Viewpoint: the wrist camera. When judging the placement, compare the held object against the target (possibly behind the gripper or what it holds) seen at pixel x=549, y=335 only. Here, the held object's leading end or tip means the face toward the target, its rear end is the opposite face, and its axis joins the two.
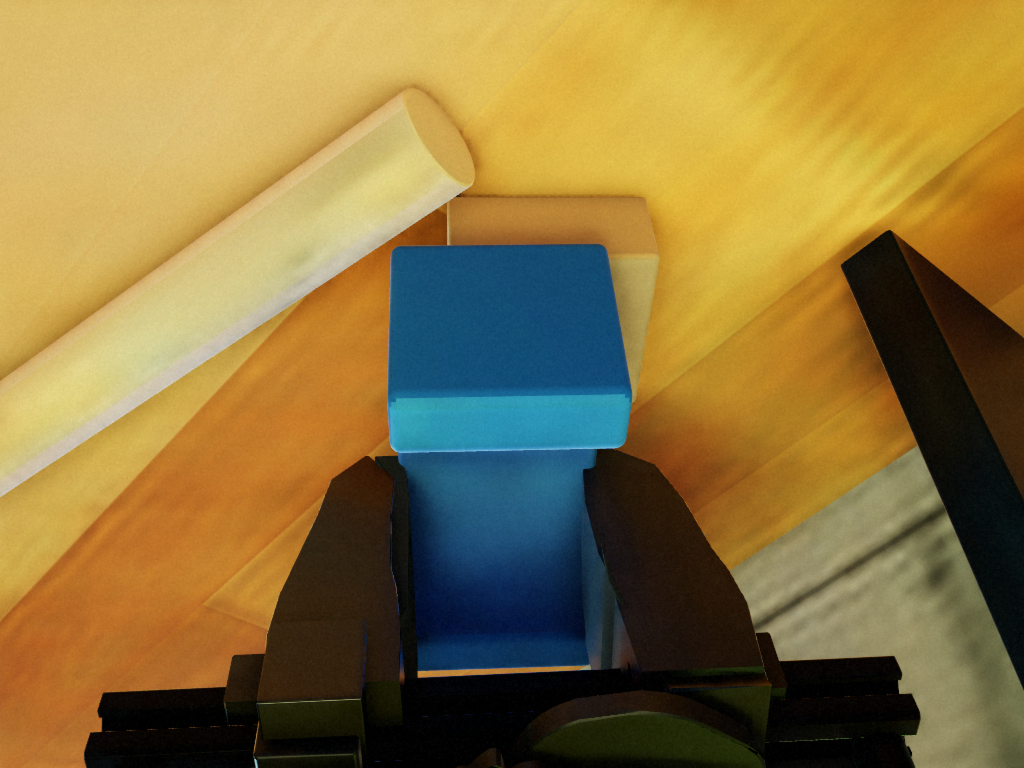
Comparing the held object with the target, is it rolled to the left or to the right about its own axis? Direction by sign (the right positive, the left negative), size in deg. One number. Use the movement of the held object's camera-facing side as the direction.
0
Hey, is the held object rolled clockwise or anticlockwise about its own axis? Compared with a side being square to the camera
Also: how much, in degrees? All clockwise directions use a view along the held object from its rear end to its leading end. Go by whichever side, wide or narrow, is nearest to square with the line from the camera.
4° clockwise
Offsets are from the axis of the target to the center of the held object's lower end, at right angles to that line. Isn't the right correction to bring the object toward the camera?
Yes
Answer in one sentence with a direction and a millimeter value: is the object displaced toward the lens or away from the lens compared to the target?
It is displaced 9.9 mm away from the lens.
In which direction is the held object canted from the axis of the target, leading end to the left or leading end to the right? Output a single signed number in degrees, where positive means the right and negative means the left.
0
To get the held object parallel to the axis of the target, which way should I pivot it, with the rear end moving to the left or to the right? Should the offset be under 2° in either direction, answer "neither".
neither
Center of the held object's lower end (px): (494, 396)
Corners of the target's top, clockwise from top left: (447, 256), (660, 252), (637, 404), (449, 409)
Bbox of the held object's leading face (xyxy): [390, 238, 607, 522]
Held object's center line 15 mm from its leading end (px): (499, 472)
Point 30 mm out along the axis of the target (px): (568, 493)
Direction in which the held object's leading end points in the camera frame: [-0.06, -0.71, 0.70]
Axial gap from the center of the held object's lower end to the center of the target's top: 1.7 mm
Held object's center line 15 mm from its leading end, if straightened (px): (500, 471)
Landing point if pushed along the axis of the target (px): (494, 388)
